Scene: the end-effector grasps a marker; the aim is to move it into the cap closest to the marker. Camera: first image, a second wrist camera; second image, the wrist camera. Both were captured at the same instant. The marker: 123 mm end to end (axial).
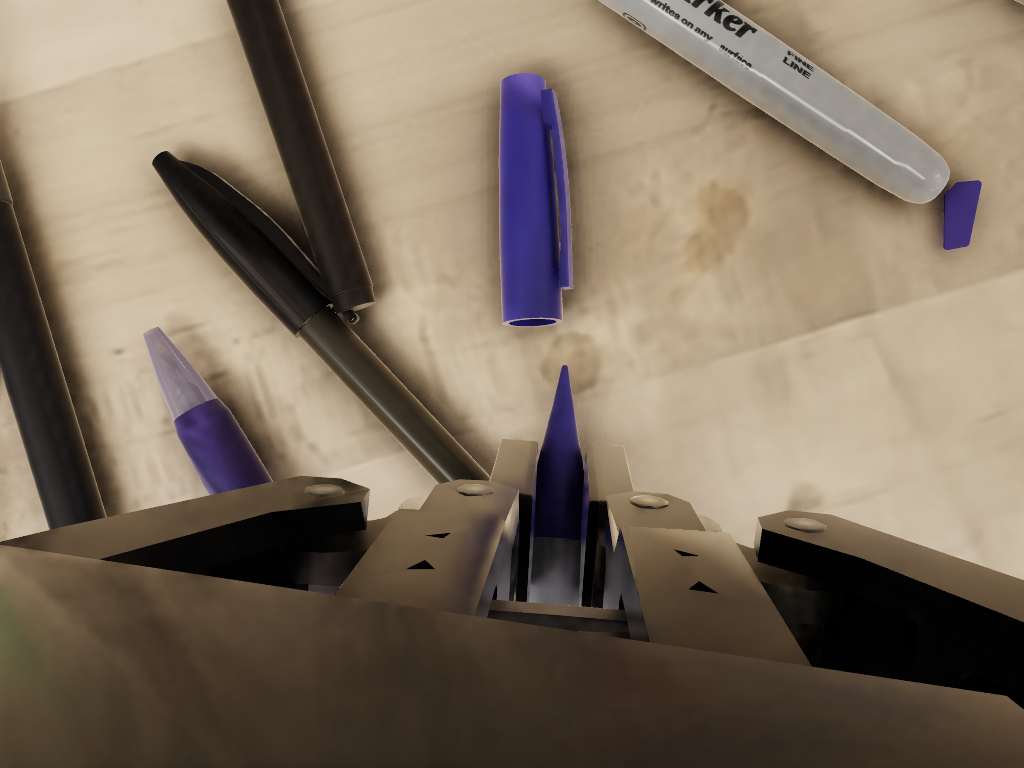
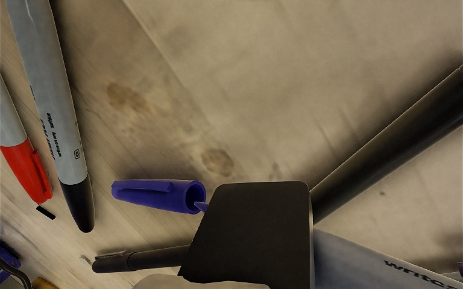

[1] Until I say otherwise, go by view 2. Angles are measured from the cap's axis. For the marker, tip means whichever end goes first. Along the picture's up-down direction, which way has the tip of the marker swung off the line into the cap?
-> Upward
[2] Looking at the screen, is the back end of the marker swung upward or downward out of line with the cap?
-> downward
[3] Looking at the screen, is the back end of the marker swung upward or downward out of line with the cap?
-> downward
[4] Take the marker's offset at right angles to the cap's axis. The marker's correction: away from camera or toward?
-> Away from the camera.
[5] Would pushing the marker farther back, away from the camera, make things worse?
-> No
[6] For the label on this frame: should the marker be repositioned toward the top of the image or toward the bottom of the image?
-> Top
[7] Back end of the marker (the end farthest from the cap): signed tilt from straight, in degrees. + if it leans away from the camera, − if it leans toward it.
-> -4°
